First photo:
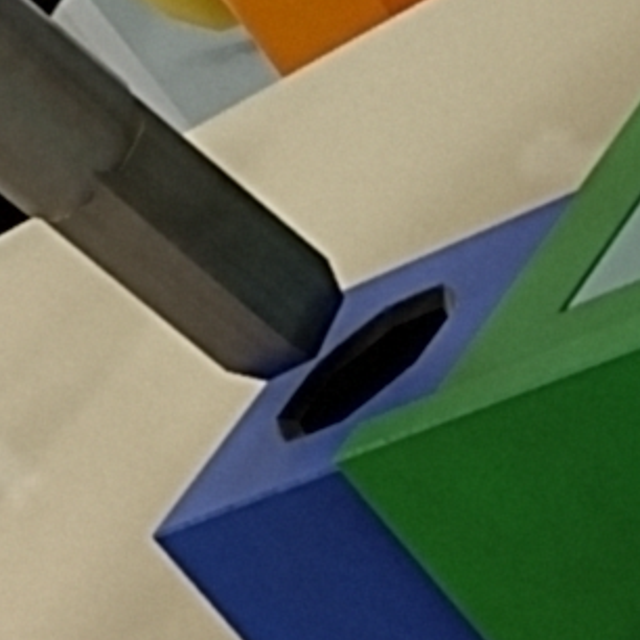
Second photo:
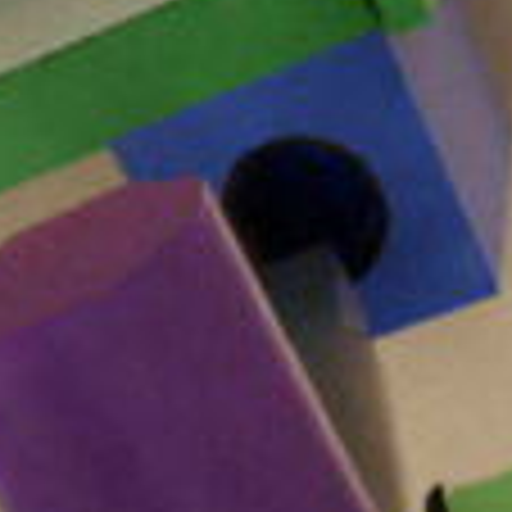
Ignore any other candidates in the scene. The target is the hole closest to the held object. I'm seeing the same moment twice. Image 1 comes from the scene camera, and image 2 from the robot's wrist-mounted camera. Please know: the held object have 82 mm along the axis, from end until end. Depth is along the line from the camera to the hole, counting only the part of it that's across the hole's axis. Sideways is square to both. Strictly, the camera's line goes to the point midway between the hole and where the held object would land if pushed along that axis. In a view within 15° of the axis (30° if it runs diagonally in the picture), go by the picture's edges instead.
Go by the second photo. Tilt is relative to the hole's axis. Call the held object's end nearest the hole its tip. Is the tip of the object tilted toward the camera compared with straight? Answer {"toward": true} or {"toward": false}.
{"toward": false}
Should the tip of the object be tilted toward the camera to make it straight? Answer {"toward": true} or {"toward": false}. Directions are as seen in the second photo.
{"toward": true}
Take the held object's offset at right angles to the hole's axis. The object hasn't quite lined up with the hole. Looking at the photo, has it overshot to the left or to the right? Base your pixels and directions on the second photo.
It has overshot to the right.
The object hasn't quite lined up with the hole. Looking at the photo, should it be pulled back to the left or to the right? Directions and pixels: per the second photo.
It should be pulled back to the left.
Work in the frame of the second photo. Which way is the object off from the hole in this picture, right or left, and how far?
Right, 2.5 mm
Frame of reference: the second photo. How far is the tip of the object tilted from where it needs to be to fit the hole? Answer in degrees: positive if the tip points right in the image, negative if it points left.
-9.0°
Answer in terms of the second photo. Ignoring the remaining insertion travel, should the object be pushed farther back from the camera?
No.
